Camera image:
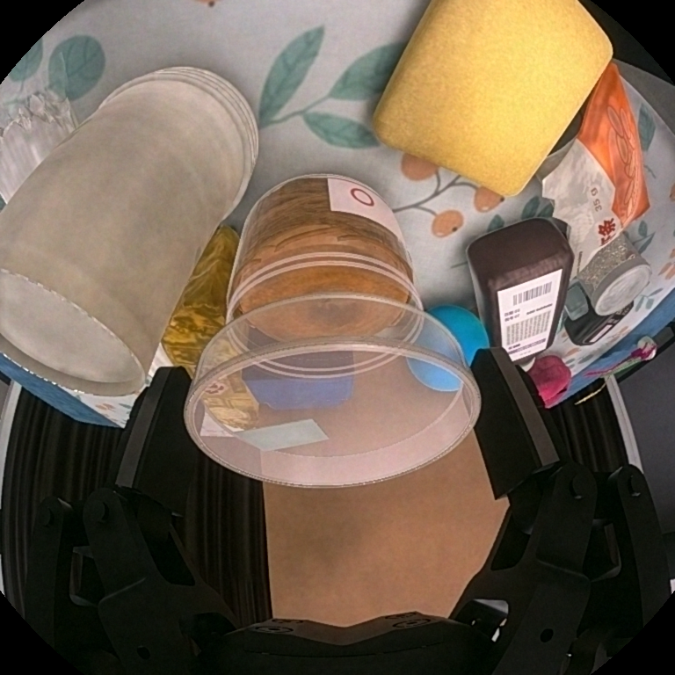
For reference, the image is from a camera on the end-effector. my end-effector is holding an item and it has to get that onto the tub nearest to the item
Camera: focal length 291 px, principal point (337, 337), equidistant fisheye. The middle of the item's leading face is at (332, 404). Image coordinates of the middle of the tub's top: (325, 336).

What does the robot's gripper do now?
Tilt the item's rear end 13.7° away from the camera, pivoting on its leading end. Shift the item 0.07 cm left and 1.39 cm away from the camera. Then guide it straight on.
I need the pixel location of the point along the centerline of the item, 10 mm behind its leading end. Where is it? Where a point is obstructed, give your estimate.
(333, 432)
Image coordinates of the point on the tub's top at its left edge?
(229, 342)
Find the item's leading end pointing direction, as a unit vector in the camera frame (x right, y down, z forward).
[-0.06, -0.69, 0.72]
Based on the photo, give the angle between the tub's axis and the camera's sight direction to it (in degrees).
57.4
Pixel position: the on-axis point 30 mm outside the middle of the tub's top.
(330, 407)
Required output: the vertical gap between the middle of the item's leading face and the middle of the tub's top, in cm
3.37
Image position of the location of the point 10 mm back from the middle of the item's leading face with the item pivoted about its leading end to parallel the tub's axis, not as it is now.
(334, 435)
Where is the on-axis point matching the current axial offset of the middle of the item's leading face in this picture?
(331, 417)
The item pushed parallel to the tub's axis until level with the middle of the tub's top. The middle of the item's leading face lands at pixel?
(326, 316)
